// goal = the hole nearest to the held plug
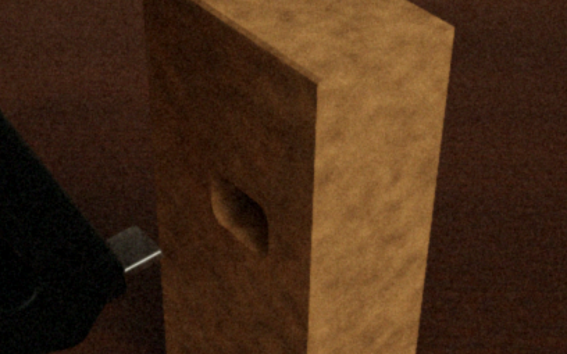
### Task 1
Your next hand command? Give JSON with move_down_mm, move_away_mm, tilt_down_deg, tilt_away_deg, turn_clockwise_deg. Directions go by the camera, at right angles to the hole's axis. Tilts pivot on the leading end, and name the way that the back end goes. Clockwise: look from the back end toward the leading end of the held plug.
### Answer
{"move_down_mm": 2.2, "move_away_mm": 2.7, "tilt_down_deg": -4, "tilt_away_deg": -4, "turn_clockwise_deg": -2}
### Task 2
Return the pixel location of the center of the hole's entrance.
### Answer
(239, 214)
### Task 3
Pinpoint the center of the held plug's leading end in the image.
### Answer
(149, 241)
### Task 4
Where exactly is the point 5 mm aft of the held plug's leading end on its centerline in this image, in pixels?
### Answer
(121, 256)
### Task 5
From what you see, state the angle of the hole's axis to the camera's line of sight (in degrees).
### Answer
63
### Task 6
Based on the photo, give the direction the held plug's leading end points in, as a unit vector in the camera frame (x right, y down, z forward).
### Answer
[0.73, -0.43, 0.53]
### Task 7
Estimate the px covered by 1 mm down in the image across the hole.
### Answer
5.9
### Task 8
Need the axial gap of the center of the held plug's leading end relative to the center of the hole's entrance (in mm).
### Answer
17.6
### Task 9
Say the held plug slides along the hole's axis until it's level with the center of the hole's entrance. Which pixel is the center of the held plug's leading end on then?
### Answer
(240, 199)
